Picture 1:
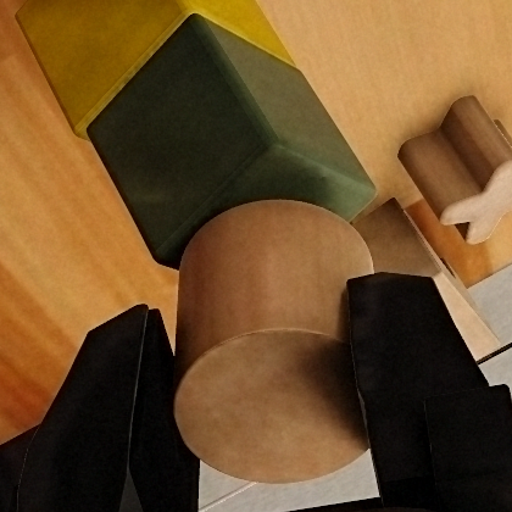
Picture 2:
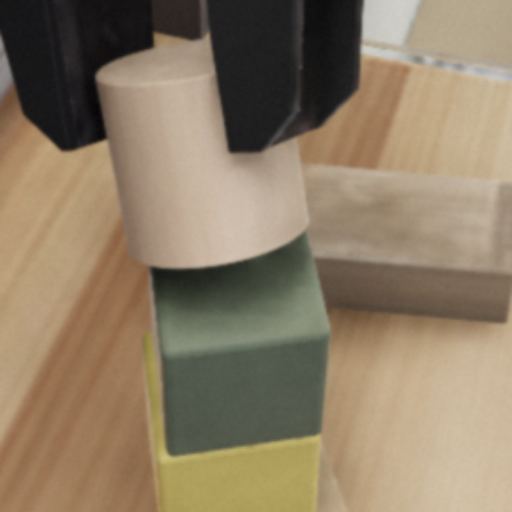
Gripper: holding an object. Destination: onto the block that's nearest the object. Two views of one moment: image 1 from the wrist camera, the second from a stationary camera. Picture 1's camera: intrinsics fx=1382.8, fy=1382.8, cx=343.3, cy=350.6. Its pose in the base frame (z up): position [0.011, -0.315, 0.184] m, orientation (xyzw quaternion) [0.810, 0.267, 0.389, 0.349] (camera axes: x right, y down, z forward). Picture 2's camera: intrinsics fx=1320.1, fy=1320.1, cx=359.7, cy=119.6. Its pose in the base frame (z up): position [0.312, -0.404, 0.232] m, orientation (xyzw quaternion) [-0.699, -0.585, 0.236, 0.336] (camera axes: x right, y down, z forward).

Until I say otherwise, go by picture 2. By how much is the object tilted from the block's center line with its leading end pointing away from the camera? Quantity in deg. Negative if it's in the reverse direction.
-27
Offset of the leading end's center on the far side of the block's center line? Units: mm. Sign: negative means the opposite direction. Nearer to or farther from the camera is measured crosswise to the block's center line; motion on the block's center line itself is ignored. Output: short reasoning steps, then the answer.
Picture 2: leading end at x=219, y=233, block at x=235, y=274
Picture 1: leading end at x=276, y=277, block at x=271, y=229
Let g be the gap along the axis, d the offset away from picture 2's camera, and s the offset to the right in picture 2
s ≈ -2.6 mm
In picture 2 it looks 6.4 mm out along the axis: 0.66 g + 0.75 d + 0.01 s = 6.4
In picture 1 it looks 6.4 mm out along the axis: 0.84 g - 0.52 d - 0.15 s = 6.4
Solving: g = 8.1 mm, d = 1.5 mm
=> +1.5
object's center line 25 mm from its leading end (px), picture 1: x=280, y=394
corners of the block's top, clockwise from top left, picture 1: x=151, y=266, x=276, y=144, x=384, y=195, x=267, y=302
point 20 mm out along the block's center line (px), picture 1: x=330, y=332
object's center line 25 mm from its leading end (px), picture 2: x=191, y=80
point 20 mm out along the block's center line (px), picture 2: x=235, y=185
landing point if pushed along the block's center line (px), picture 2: x=219, y=267
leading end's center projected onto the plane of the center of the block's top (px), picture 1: x=253, y=237
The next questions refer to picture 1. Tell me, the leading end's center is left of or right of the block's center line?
left
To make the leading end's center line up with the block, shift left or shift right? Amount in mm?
right, 2.9 mm
